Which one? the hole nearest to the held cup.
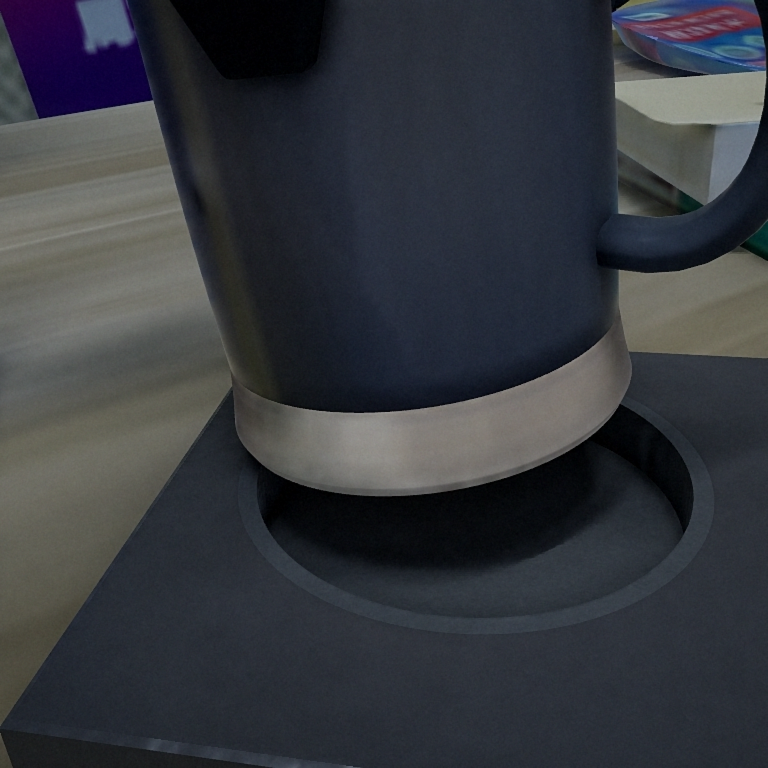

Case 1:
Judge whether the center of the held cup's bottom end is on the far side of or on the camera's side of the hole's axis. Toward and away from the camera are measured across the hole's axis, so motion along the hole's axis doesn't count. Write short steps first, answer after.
Leading end at (430, 393), hole at (470, 469)
Gap along the axis ≈ 6.6 mm
Pushed straight in, it lands at (431, 419)
Its miss has a component of 49.6 px away from the camera
Scale that way ≈ 2.64 px/mm
Offset = 49.6 / 2.64 = 18.8 mm
Answer: Far side
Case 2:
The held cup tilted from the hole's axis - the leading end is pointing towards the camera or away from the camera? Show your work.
If it were straight, the held cup would be seen about 60° from end-on
It's seen about 63° from end-on
Its top leans 63 - 60 = 3° away from the camera, so its leading end points towards the camera
Answer: Towards
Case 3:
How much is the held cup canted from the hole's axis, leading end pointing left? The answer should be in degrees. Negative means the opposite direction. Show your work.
Leading end at (430, 393)
50 mm back along its center line: (391, 161)
If it were straight, that would be at (426, 160)
The difference has a component of 34.8 px left
At about 5.34 px/mm, that's 34.8 / 5.34 = 6.5 mm
Its top leans asin(6.5 / 50) = 7° that way, so its leading end points right
Answer: -7
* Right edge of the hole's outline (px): (687, 469)
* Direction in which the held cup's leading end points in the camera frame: [0.17, 0.88, 0.44]
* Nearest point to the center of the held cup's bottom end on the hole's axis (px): (470, 441)
